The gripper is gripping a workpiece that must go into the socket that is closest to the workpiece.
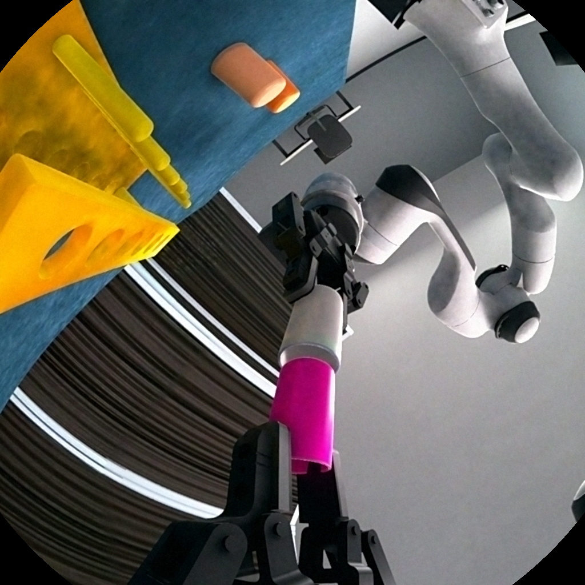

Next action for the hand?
Swing the workpiece's tail end 4° to the left, pivoting on its leading end. Move the workpiece 0.0016 m away from the viewer. Then slide it straight in.
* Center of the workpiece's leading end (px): [307, 370]
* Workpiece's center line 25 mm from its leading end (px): [304, 410]
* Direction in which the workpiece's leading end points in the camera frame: [0.11, -0.60, 0.79]
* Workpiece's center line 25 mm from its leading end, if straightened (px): [300, 410]
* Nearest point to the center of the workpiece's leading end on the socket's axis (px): [307, 371]
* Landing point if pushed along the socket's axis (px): [309, 362]
